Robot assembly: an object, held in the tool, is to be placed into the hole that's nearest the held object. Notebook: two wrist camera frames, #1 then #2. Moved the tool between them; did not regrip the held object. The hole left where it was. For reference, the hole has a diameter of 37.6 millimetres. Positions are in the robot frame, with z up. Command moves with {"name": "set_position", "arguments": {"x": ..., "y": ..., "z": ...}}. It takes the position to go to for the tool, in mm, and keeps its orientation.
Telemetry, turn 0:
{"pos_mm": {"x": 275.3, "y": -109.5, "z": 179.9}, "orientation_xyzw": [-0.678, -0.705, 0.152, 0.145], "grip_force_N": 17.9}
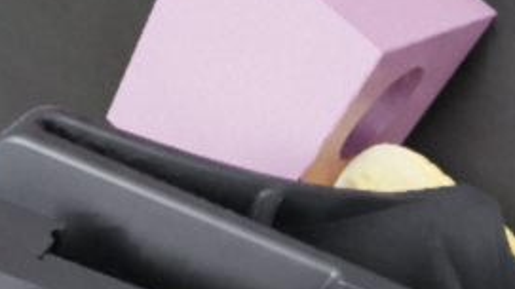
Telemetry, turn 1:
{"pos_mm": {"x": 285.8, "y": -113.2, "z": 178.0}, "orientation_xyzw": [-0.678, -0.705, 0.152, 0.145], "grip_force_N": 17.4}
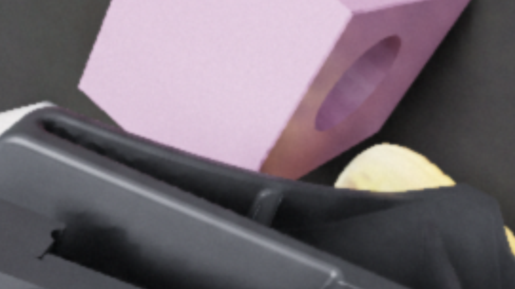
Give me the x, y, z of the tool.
{"x": 285.8, "y": -113.2, "z": 178.0}
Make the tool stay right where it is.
{"name": "set_position", "arguments": {"x": 285.8, "y": -113.2, "z": 178.0}}
